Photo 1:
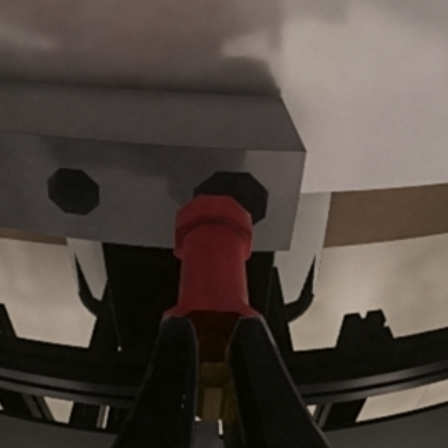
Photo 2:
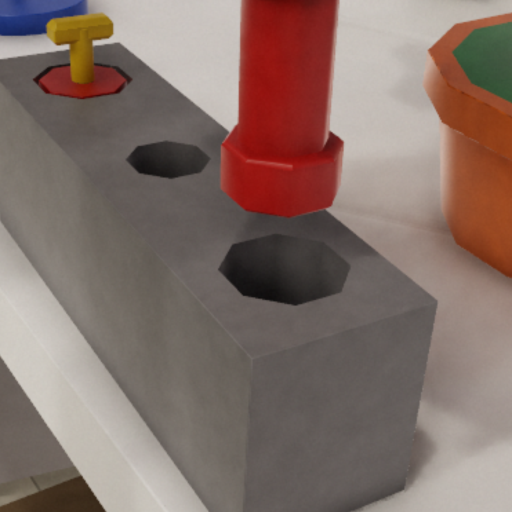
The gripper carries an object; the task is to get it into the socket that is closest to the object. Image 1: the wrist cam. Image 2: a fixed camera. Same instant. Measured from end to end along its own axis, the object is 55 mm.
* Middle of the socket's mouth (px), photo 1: (230, 203)
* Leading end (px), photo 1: (212, 223)
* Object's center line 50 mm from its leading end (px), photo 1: (212, 383)
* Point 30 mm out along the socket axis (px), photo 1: (235, 273)
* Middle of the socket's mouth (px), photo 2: (285, 267)
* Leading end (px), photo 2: (280, 192)
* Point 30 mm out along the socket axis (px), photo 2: (296, 104)
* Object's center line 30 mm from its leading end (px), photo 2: (289, 17)
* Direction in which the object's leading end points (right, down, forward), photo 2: [-0.04, 0.82, 0.57]
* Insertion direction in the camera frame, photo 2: [-0.05, 0.82, 0.57]
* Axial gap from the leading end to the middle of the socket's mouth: 11.9 mm
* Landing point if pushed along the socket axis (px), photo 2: (276, 251)
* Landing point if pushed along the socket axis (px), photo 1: (212, 199)
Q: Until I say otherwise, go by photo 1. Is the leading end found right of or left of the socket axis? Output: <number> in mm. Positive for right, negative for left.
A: -5.0
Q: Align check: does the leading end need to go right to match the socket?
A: Yes
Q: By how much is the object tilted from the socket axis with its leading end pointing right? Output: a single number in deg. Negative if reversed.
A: 1
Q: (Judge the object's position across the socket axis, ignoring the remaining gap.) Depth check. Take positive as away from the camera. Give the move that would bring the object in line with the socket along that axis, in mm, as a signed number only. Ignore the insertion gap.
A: +1.9
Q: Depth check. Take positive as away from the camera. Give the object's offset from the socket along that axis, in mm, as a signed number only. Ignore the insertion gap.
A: -1.9
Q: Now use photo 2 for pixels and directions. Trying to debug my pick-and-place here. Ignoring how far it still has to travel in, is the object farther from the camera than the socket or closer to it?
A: Farther
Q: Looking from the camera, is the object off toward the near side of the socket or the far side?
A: Far side
